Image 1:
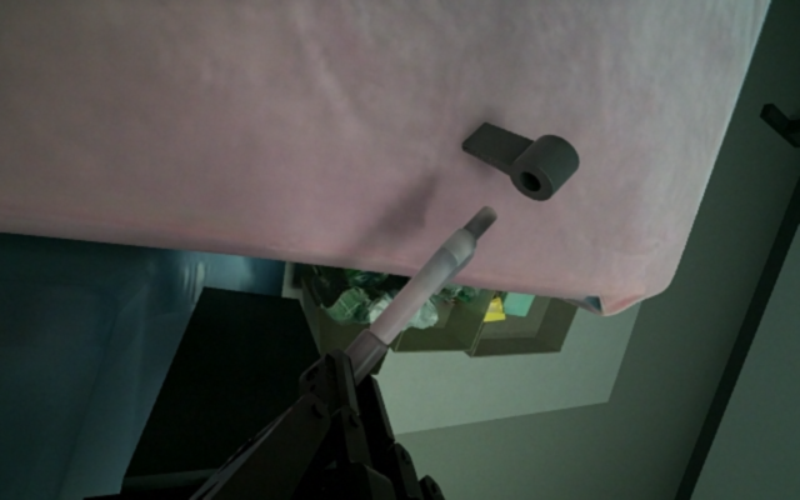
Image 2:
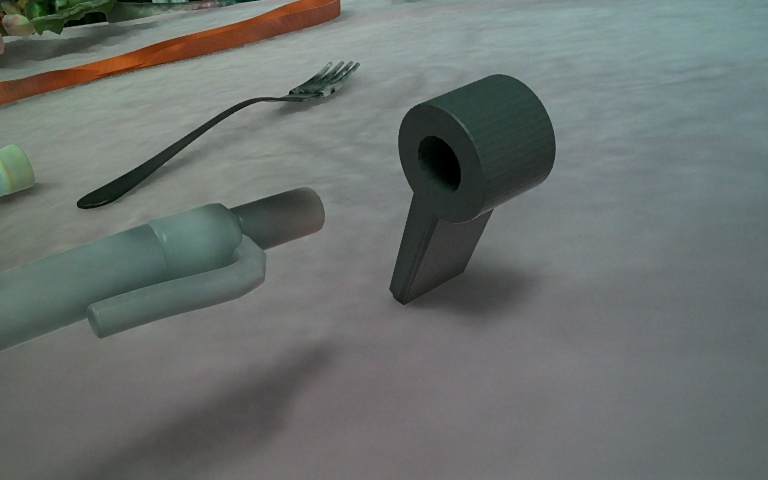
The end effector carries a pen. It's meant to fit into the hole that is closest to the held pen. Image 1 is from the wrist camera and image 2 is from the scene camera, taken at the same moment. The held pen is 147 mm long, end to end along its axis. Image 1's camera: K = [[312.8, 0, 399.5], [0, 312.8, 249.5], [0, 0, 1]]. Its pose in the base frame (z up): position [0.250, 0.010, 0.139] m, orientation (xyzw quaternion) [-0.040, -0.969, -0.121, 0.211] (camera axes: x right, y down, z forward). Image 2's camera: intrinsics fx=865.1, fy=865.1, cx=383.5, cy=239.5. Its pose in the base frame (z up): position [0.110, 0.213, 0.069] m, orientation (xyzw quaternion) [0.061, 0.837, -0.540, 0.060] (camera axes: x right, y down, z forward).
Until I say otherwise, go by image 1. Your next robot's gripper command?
Tilt the pen's tail end 3 degrees left and 4 degrees away from the camera, pivoting on its leading end. Move the pen 3.9 mm right and 3.5 mm away from the camera. Then slide it straight in.
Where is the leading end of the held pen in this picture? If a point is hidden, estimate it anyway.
(490, 211)
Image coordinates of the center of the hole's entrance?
(529, 181)
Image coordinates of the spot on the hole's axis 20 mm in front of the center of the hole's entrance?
(507, 204)
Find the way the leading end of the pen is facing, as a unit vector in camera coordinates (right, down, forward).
[0.67, -0.70, 0.24]
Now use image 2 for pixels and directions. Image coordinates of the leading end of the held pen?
(314, 207)
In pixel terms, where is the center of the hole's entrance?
(438, 165)
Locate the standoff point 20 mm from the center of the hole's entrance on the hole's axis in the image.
(373, 194)
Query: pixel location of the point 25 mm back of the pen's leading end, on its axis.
(215, 242)
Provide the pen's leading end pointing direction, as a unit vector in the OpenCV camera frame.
[0.77, -0.31, 0.56]
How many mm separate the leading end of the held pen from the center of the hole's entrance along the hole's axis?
32.6 mm
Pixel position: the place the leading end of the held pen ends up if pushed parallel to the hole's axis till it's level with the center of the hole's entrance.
(424, 158)
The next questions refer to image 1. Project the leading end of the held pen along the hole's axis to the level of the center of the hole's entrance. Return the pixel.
(527, 174)
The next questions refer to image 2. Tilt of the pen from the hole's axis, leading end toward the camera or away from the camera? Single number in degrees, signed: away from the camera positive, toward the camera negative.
2
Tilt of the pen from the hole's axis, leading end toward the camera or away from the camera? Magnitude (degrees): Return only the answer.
2 degrees away
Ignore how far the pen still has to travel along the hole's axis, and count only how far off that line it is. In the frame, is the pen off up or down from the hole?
up
